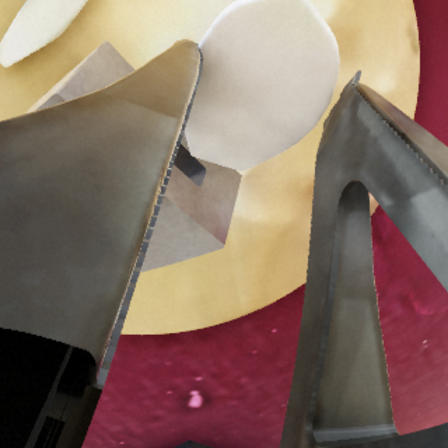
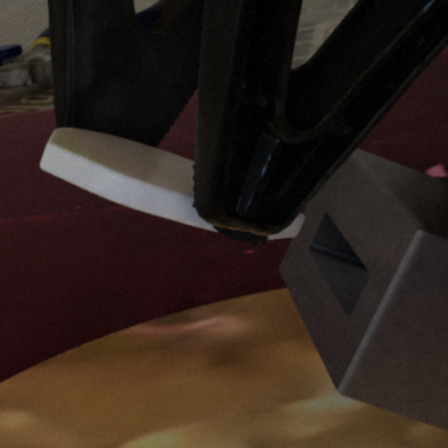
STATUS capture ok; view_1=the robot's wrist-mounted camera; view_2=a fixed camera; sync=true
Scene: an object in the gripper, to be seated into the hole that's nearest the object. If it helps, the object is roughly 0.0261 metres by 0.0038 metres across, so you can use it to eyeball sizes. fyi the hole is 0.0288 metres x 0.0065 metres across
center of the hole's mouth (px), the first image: [158, 135]
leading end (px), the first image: [215, 160]
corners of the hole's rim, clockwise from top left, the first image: [117, 80], [207, 168], [200, 188], [104, 96]
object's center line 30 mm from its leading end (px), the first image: [276, 47]
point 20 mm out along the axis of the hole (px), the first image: [229, 92]
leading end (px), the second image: [281, 213]
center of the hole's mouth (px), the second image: [336, 261]
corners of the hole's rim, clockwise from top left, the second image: [325, 211], [370, 274], [348, 320], [307, 250]
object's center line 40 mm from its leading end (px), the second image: [48, 153]
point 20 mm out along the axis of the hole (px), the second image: [203, 213]
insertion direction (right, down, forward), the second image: [0.94, 0.30, 0.18]
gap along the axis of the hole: 7 mm
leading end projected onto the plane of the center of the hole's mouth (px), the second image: [325, 229]
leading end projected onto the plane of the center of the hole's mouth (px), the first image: [191, 172]

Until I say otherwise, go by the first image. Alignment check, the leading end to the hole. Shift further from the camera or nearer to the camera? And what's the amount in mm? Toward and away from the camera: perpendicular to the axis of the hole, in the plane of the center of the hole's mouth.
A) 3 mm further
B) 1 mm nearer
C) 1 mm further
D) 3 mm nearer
D

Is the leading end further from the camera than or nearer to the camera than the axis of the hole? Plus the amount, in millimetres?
further, 3 mm

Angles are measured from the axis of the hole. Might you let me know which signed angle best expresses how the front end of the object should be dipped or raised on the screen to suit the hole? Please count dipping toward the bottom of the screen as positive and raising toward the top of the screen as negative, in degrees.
-23.9°

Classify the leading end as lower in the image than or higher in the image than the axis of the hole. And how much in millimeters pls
lower, 10 mm

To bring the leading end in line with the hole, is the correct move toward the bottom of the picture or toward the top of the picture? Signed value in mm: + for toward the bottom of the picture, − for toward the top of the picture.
-10

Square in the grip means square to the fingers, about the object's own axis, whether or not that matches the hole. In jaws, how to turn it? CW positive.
-4.6°

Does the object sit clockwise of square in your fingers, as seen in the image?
Yes

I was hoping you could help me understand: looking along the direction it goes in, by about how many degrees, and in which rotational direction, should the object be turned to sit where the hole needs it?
1.8° clockwise

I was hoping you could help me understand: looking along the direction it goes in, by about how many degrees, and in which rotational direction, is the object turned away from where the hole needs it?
1.8° counterclockwise

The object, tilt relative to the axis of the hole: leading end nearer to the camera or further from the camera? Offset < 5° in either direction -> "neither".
further

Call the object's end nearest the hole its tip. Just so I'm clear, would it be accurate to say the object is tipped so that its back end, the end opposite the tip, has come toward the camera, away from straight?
Yes

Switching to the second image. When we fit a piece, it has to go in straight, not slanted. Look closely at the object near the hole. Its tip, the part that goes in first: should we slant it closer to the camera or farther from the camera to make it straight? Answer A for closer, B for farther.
A

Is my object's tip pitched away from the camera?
Yes.
